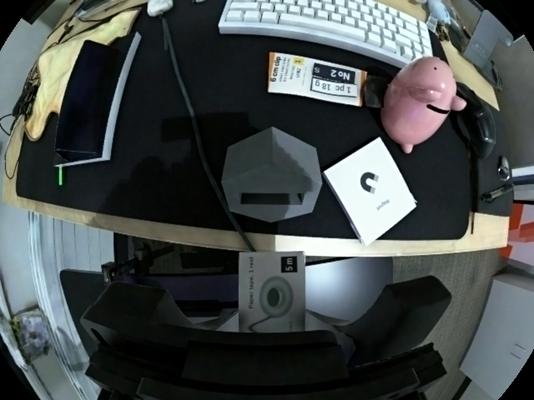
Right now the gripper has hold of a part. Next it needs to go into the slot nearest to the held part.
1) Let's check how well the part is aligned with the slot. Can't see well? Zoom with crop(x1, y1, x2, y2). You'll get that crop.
crop(190, 140, 380, 330)
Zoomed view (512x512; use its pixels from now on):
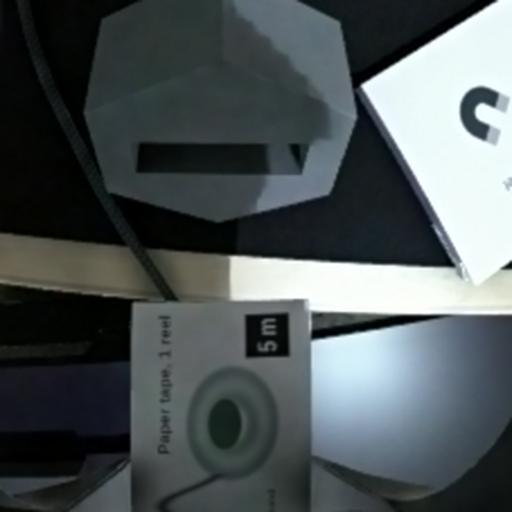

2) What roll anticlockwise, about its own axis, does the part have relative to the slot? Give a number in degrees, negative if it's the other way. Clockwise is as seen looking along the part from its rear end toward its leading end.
2

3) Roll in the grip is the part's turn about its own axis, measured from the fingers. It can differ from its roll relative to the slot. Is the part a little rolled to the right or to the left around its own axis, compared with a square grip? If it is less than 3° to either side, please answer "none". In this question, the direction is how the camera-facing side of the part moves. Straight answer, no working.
none

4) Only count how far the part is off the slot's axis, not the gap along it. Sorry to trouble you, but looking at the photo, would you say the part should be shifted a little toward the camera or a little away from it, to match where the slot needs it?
toward

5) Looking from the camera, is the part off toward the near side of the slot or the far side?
Far side

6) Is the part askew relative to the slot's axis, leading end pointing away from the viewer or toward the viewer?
toward

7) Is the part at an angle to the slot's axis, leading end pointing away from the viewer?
no

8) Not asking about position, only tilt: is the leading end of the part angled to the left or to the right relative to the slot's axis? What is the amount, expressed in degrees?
left, 1°
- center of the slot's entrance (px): [219, 159]
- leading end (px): [220, 302]
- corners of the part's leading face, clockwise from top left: [131, 299], [309, 297], [302, 303], [139, 305]
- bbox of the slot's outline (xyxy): [129, 141, 310, 175]
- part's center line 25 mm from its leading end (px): [221, 390]
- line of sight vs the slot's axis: 57°
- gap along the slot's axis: 36.5 mm
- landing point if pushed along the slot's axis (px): [221, 191]
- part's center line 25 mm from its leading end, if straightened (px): [219, 388]
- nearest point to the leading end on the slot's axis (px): [218, 279]
